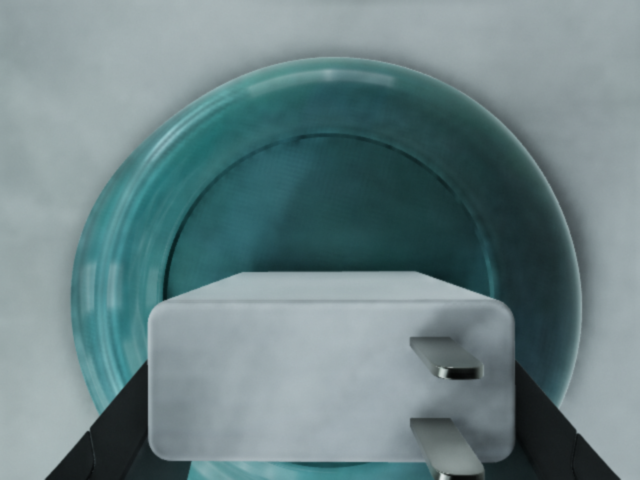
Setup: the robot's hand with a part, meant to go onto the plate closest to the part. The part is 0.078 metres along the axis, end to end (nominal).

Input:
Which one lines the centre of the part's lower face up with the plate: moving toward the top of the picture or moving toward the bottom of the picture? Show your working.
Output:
Leading end at (329, 313), plate at (329, 293)
Gap along the axis ≈ 1.9 mm
Pushed straight on, it lands at (329, 313)
Its miss has a component of 19.5 px toward the bottom of the picture
Scale that way ≈ 3.27 px/mm
Offset = 19.5 / 3.27 = 6.0 mm
Final answer: Up
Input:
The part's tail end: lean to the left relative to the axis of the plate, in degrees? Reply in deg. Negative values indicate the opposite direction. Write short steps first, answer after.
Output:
Leading end at (329, 313)
50 mm back along its center line: (329, 360)
If it were straight, that would be at (325, 334)
The difference has a component of 3.9 px to the right
At about 5.39 px/mm, that's 3.9 / 5.39 = 0.7 mm
Its tail end leans asin(0.7 / 50) = 1° that way, so its leading end points to the left
Final answer: -1
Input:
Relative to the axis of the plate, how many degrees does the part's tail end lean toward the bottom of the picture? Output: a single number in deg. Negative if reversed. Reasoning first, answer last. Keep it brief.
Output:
Leading end at (329, 313)
50 mm back along its center line: (329, 360)
If it were straight, that would be at (325, 334)
The difference has a component of 26.0 px toward the bottom of the picture
At about 5.49 px/mm, that's 26.0 / 5.49 = 4.7 mm
Its tail end leans asin(4.7 / 50) = 5° that way, so its leading end points toward the top of the picture
Final answer: 5
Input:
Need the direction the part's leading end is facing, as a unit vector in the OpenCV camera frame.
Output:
[0.02, 0.00, 1.00]
